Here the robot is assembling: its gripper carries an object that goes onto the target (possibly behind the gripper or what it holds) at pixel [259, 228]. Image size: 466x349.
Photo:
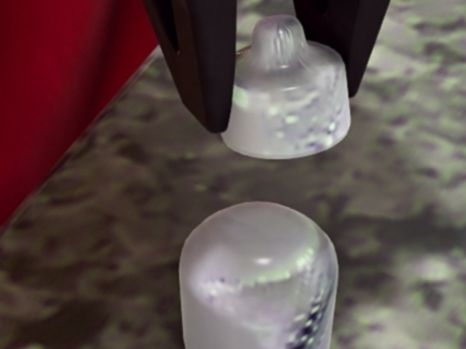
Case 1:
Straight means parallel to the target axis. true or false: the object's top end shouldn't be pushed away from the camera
true
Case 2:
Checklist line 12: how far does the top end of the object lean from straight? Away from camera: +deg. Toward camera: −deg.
11.9°
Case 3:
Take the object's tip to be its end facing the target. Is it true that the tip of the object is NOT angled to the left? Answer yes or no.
yes
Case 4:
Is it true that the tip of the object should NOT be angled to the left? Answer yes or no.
no
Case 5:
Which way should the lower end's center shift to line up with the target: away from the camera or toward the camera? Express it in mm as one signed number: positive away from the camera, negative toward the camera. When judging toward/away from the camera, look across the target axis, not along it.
0
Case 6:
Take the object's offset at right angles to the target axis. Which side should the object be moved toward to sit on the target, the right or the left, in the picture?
left
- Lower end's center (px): [285, 131]
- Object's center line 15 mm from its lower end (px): [279, 53]
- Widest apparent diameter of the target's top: 93 px
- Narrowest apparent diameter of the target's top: 61 px
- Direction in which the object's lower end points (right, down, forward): [0.12, 0.87, 0.48]
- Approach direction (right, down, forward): [0.05, 0.75, 0.66]
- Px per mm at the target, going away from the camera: 3.6
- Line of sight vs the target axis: 48.4 degrees
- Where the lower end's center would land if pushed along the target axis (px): [282, 229]
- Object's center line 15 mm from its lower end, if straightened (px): [287, 62]
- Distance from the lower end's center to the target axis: 4 mm
